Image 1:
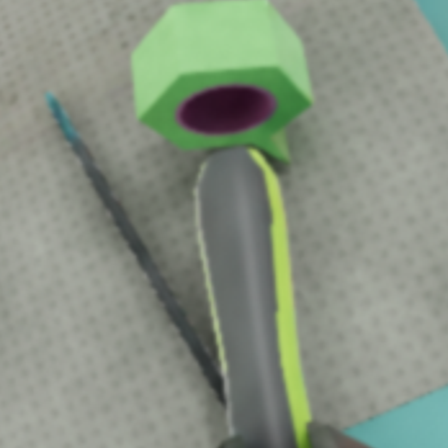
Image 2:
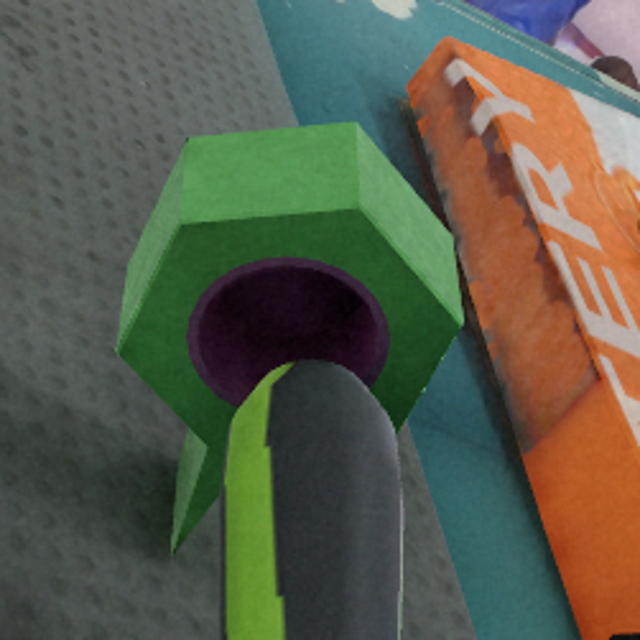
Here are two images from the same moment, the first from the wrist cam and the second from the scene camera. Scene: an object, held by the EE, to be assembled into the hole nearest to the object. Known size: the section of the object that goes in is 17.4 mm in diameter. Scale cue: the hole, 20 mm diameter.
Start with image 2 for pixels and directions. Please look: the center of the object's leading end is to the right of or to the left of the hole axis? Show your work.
Leading end at (311, 399), hole at (287, 340)
Gap along the axis ≈ 13.1 mm
Pushed straight in, it lands at (310, 322)
Its miss has a component of 22.6 px right
Scale that way ≈ 9.09 px/mm
Offset = 22.6 / 9.09 = 2.5 mm
Final answer: right
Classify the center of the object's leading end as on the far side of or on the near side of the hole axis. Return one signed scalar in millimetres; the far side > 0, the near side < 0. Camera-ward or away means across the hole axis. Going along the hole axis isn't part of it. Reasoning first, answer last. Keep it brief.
Image 2: leading end at (311, 399), hole at (287, 340)
Image 1: leading end at (232, 156), hole at (226, 111)
Let g be the gap along the axis, d the offset away from image 2's camera, and s the offset to the right in image 2
s ≈ 2.5 mm
In image 2 it looks 6.0 mm out along the axis: 0.61 g + 0.8 d - 0.01 s = 6.0
In image 1 it looks 9.6 mm out along the axis: 0.87 g + 0.34 d - 0.37 s = 9.6
Solving: g = 13.0 mm, d = -2.4 mm
Final answer: -2.4
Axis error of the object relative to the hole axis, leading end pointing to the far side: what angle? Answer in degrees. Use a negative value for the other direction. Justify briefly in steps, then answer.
Leading end at (311, 399)
20 mm back along its center line: (313, 538)
If it were straight, that would be at (313, 536)
The difference has a component of 1.6 px to the far side
At about 8.09 px/mm, that's 1.6 / 8.09 = 0.2 mm
Its back end leans asin(0.2 / 20) = 1° that way, so its leading end points to the near side
Final answer: -1
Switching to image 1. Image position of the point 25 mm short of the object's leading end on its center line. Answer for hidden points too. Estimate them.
(249, 270)
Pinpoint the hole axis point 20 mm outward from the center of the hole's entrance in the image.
(237, 193)
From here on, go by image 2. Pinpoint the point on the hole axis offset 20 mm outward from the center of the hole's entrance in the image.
(287, 462)
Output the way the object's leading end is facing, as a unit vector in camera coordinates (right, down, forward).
[0.06, -0.47, 0.88]
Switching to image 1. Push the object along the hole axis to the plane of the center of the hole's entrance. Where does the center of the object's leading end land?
(224, 103)
